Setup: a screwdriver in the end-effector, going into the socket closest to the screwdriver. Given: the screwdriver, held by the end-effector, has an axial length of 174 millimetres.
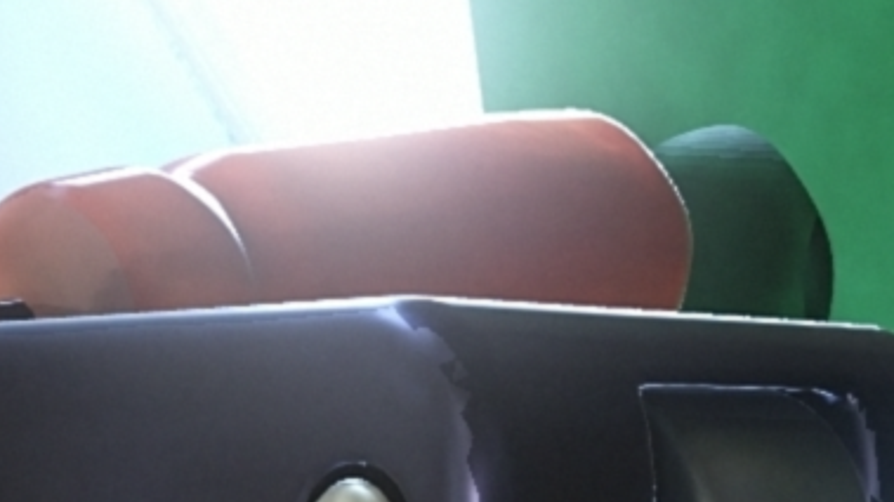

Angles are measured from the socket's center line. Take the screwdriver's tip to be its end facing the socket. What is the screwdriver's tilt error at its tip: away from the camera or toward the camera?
The tip is off by 12° away from the camera.
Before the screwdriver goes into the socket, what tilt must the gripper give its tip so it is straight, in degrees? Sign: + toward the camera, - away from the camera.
+12°
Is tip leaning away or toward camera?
away
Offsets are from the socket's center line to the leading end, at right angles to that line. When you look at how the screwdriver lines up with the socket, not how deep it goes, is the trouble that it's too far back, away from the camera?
Yes
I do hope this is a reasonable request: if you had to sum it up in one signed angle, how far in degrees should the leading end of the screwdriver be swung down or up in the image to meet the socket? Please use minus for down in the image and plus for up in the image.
-5°
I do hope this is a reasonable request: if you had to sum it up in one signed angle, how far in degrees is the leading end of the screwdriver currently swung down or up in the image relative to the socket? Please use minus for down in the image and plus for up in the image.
+5°
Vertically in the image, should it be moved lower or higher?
Lower
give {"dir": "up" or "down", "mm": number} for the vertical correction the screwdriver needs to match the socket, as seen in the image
{"dir": "down", "mm": 4.5}
